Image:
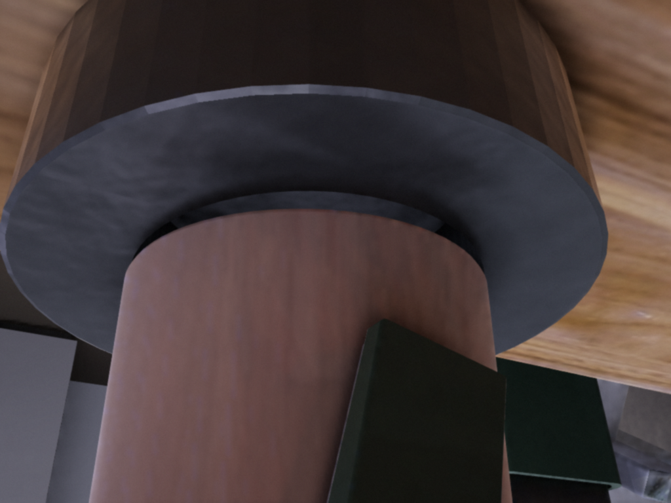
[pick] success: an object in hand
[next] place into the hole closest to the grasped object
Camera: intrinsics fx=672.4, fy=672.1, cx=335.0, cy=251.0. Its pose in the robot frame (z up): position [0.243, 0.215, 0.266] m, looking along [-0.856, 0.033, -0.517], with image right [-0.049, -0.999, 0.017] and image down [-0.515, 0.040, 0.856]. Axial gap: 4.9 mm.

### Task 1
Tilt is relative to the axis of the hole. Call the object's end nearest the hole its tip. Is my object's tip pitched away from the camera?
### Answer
No.

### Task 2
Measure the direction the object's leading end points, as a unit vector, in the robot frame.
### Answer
[0.06, -0.02, -1.00]

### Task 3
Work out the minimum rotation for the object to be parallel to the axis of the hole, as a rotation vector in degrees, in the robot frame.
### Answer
[1, 4, 0]

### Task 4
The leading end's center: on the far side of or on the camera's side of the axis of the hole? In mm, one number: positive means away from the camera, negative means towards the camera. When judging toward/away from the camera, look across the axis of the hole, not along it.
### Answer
-6.9

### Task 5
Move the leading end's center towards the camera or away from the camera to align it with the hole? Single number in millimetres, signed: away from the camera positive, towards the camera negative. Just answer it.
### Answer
6.9
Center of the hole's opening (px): (308, 293)
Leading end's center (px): (307, 298)
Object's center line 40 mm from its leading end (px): (303, 485)
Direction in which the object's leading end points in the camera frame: [0.00, -0.89, 0.46]
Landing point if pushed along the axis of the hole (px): (307, 279)
